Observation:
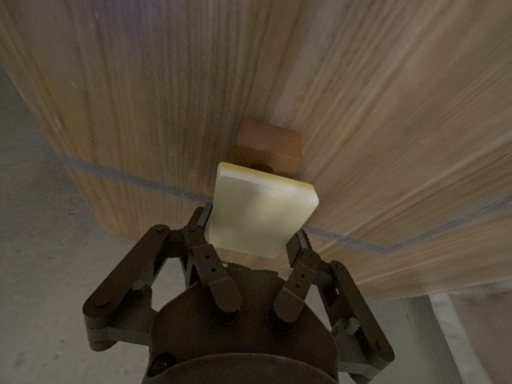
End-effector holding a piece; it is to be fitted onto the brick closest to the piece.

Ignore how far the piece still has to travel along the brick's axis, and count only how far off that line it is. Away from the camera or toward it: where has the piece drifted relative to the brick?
Away from it

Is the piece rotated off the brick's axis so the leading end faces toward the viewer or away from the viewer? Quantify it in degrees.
Away, 2.5°

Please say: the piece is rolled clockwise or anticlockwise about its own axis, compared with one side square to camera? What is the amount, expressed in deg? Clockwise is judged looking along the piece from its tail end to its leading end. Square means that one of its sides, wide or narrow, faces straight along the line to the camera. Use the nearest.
Clockwise, 8.5°

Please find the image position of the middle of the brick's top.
[255, 193]

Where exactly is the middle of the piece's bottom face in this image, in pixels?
[252, 212]

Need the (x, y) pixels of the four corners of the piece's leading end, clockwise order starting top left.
[219, 159], [314, 183], [272, 244], [210, 231]

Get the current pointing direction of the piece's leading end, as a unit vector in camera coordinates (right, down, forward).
[0.10, -0.73, 0.68]

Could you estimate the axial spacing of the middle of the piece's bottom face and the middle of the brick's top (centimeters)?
1.5 cm

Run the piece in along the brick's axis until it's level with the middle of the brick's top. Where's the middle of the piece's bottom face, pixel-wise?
[254, 199]

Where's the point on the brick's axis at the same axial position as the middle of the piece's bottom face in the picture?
[253, 206]

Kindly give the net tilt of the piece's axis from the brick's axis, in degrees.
2.6°
